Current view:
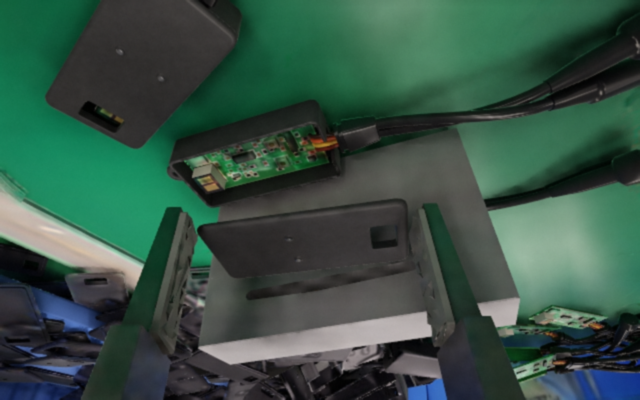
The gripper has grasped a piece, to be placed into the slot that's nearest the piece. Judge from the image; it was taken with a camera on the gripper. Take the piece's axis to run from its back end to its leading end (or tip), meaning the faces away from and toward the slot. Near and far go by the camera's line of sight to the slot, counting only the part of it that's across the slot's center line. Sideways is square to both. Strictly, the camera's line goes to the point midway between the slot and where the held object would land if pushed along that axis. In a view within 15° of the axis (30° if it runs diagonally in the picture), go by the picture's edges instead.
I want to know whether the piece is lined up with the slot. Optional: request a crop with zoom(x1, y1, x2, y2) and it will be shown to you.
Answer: zoom(110, 90, 420, 400)
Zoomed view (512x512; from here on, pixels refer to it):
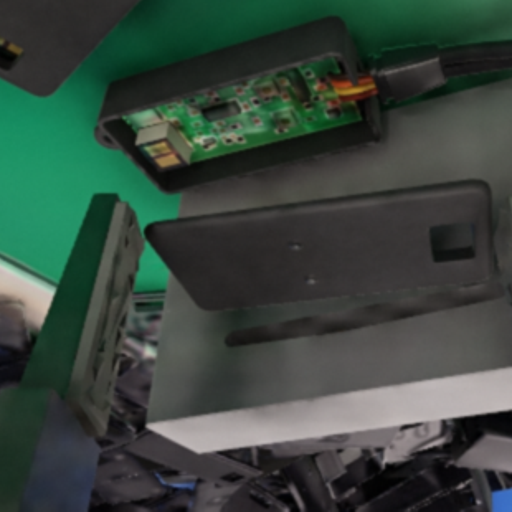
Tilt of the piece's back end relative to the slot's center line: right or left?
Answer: Right
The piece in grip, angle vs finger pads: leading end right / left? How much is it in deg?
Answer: 12 deg right
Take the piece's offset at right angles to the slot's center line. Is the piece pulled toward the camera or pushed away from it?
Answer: pushed
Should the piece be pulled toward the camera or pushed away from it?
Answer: pulled
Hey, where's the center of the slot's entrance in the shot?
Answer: (358, 318)
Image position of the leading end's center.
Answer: (343, 295)
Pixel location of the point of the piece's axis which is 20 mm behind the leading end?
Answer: (324, 248)
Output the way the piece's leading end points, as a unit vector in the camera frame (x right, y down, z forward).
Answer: [0.18, 0.62, 0.76]
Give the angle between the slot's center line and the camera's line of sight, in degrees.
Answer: 30
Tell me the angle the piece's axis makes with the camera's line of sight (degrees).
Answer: 31
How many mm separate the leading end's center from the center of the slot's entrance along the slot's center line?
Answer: 7 mm
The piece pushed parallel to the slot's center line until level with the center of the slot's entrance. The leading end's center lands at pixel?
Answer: (352, 308)
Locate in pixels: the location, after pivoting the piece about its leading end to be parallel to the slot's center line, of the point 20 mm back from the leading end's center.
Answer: (311, 253)
